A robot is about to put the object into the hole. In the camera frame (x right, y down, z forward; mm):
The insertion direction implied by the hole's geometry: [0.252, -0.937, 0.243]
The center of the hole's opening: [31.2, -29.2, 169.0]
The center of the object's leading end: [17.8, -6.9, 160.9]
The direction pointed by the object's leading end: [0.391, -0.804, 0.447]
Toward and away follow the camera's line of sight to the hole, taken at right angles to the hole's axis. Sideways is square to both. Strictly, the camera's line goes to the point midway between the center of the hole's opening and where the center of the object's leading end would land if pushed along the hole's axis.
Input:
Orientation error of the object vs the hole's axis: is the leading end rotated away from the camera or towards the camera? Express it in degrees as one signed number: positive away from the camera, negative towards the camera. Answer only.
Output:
14
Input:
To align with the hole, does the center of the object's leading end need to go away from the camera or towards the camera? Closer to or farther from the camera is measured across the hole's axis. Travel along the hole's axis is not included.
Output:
away
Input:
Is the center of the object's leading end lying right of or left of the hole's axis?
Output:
left
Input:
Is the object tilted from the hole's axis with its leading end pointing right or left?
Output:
right
